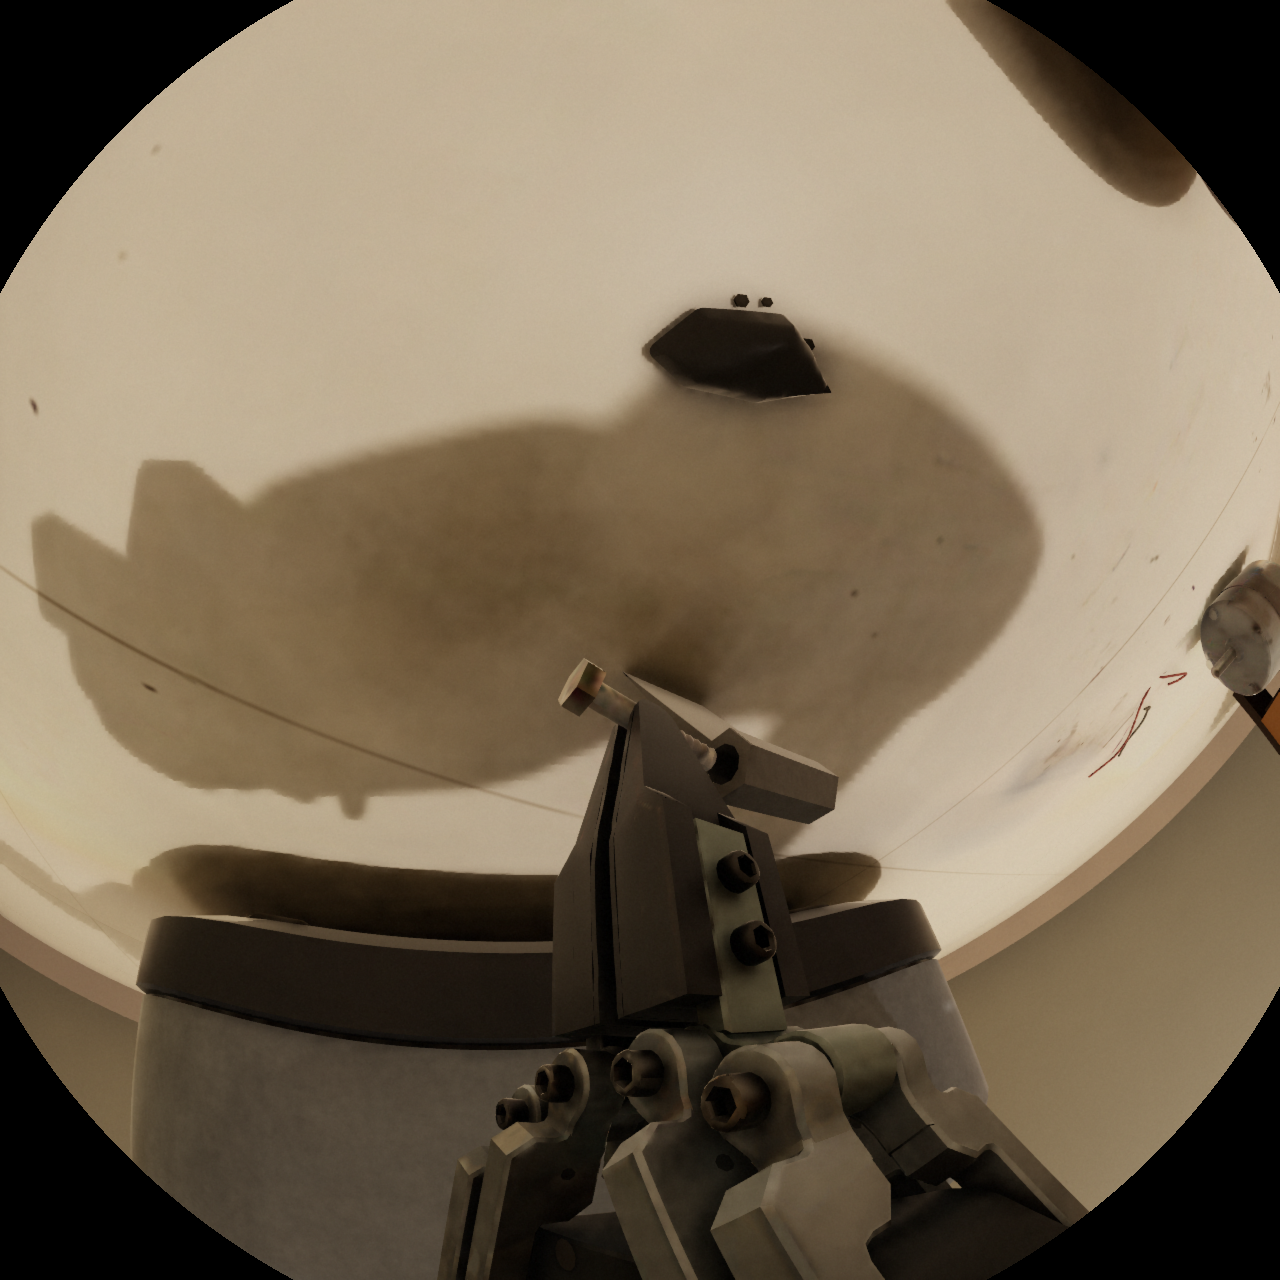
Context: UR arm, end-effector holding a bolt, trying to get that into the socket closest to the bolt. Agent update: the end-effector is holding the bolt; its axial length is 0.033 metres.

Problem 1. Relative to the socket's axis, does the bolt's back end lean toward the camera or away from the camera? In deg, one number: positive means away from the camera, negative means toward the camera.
12
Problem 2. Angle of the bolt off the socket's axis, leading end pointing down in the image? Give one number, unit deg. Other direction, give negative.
10
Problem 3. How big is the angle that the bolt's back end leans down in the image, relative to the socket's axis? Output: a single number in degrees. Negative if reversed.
-10
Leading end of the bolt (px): [709, 761]
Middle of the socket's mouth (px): [723, 764]
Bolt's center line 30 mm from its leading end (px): [588, 690]
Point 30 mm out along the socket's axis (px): [607, 723]
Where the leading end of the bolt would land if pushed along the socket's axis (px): [722, 765]
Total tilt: 15°
